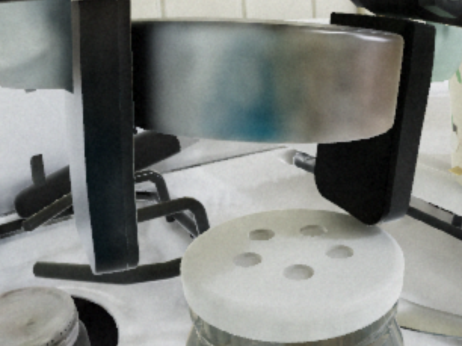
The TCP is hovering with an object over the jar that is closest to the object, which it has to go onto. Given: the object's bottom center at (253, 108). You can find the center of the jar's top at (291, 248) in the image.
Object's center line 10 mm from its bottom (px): (256, 45)
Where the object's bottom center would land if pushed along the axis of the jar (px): (261, 248)
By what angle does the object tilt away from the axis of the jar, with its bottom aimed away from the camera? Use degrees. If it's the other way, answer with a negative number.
1
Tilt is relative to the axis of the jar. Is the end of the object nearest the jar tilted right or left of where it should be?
left
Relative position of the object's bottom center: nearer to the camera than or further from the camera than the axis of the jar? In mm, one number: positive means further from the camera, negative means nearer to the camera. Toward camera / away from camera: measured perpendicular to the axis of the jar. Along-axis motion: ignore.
0.3
